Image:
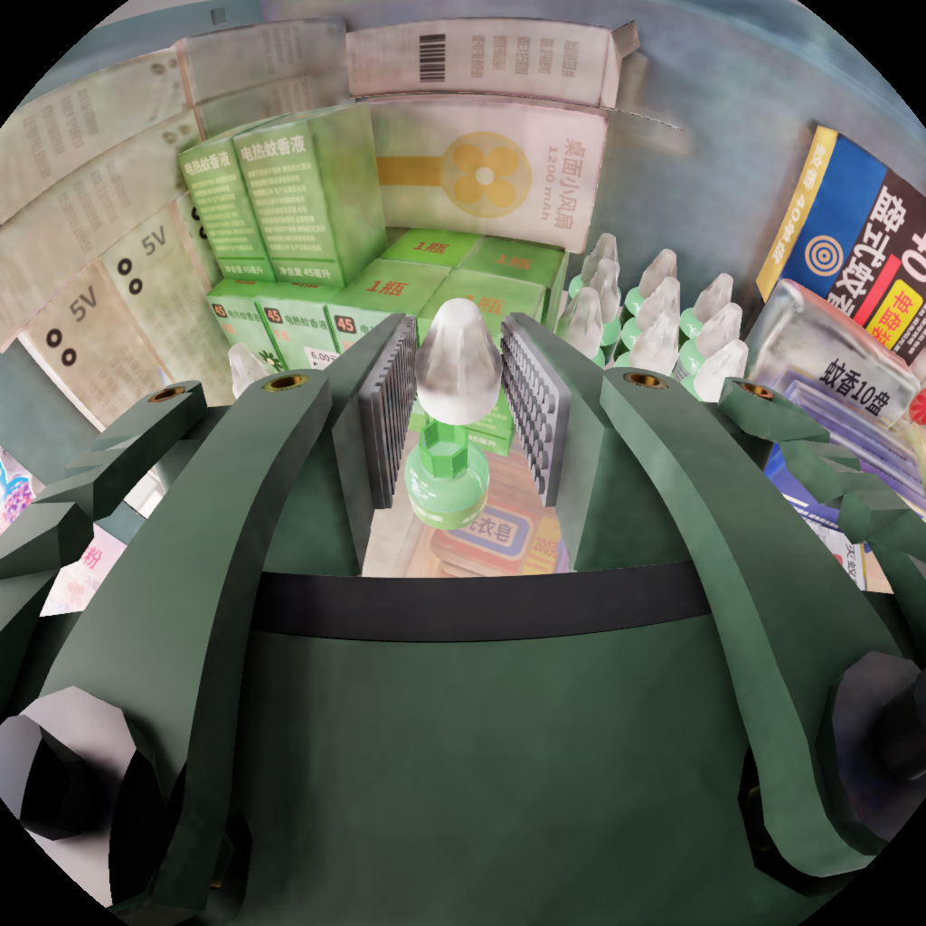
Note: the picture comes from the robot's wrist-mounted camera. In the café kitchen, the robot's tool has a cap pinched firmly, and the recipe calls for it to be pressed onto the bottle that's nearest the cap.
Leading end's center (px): (458,388)
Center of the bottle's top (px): (443,438)
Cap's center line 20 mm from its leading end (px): (458,354)
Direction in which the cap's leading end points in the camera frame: [-0.02, 0.32, 0.95]
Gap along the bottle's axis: 36.5 mm
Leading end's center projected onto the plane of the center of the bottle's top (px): (459,449)
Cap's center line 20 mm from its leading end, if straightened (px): (456,342)
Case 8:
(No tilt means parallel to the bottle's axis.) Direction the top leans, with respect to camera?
Toward the camera.
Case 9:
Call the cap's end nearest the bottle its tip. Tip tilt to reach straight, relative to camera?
13° toward the camera.
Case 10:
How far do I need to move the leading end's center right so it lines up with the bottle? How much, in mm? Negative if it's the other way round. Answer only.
-6.4
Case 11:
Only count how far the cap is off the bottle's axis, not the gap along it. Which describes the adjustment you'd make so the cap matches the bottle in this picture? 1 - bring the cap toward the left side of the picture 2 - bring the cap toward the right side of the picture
1
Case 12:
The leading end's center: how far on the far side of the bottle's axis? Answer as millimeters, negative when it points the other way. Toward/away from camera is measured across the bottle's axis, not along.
-6.1
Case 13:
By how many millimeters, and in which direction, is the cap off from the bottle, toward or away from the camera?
6.1 mm toward the camera
